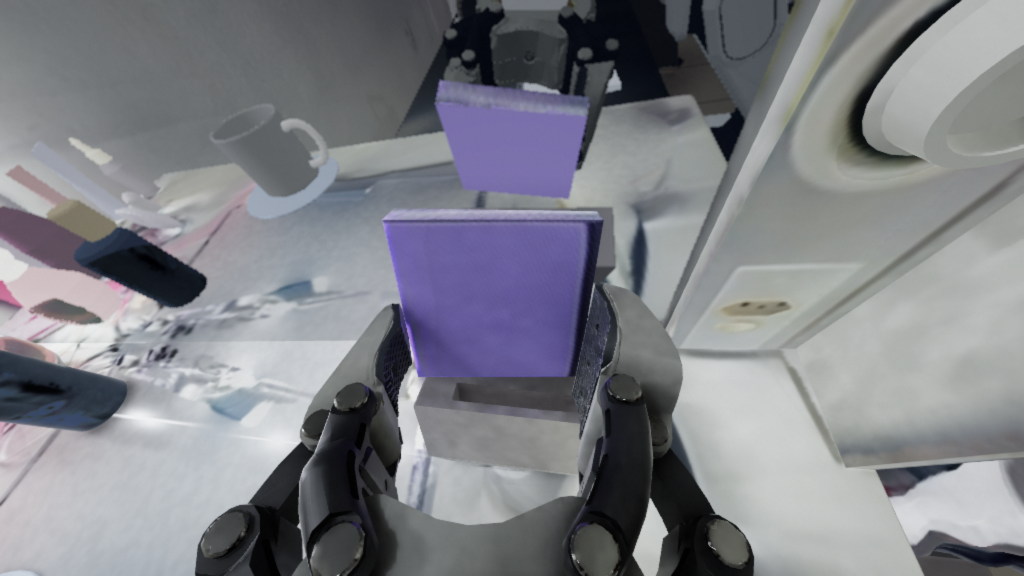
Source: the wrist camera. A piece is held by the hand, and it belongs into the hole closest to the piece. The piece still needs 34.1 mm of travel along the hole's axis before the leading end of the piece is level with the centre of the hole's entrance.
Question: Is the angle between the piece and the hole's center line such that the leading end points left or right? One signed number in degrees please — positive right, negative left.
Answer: -0.6

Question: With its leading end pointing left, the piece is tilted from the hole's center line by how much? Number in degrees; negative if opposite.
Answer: 0.6

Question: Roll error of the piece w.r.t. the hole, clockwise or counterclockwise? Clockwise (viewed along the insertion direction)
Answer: Counterclockwise

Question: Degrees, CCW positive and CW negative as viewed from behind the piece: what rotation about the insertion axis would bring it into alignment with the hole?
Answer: -7.2°

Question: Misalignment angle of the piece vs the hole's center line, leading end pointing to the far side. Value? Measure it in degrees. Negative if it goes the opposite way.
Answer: -0.2

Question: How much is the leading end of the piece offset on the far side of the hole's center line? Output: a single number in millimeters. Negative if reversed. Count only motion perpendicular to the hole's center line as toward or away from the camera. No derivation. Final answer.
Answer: -8.2

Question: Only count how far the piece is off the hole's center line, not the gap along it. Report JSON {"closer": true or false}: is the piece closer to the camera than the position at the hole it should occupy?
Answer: {"closer": true}

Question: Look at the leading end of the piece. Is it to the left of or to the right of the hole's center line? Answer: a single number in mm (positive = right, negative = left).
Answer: -10.7
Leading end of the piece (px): [498, 369]
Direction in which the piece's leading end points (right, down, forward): [-0.01, 0.81, 0.58]
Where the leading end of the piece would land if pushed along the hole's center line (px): [499, 411]
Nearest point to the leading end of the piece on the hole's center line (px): [520, 356]
